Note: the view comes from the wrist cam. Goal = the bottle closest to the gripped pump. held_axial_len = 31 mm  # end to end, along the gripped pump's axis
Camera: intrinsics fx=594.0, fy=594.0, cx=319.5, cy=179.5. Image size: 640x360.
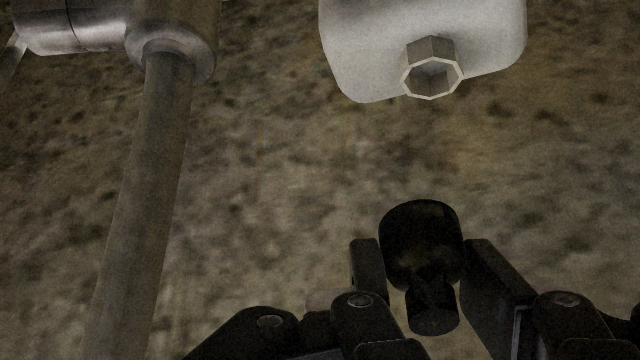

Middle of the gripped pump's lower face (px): (418, 226)
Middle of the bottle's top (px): (431, 79)
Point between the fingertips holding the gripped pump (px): (418, 270)
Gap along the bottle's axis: 45.0 mm
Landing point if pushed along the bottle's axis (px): (405, 104)
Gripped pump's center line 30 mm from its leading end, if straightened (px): (428, 329)
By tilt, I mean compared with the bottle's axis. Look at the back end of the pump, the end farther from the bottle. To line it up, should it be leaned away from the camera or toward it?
Away
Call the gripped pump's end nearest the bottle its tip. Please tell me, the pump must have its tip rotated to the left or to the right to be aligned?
To the right.
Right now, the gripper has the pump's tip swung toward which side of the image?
Left
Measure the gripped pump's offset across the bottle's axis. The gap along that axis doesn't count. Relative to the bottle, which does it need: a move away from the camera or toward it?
toward
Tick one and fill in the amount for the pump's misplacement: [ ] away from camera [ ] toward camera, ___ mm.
Away from camera, 10.6 mm
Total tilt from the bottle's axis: 9 degrees
